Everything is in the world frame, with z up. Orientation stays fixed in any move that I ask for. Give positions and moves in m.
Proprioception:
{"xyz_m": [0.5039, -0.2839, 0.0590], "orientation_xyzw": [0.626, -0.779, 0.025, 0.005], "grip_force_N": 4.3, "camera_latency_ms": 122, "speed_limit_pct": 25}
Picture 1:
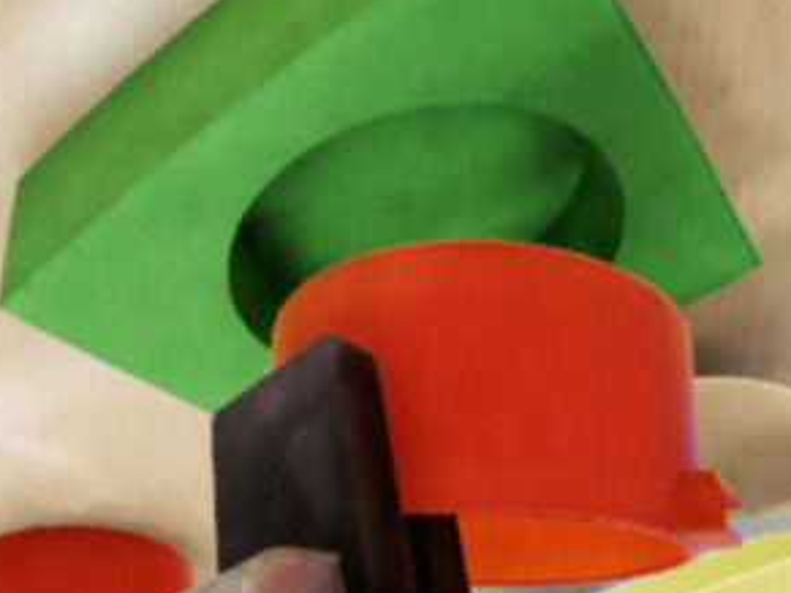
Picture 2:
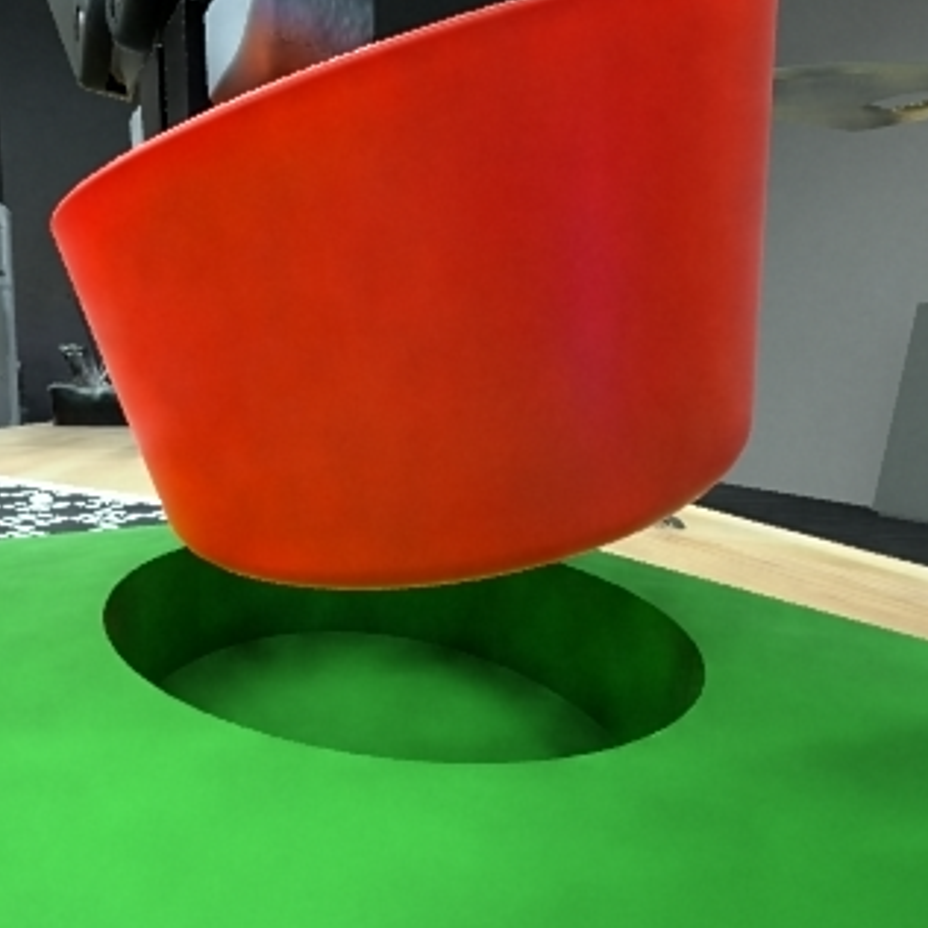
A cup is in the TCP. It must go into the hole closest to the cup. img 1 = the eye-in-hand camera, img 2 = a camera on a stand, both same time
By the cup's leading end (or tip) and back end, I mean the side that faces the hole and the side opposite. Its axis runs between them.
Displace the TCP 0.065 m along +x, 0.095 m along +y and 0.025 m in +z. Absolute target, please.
[0.5689, -0.1889, 0.0840]
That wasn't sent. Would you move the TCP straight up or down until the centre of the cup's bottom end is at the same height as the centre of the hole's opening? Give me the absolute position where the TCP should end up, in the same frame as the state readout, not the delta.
[0.5039, -0.2839, 0.0422]
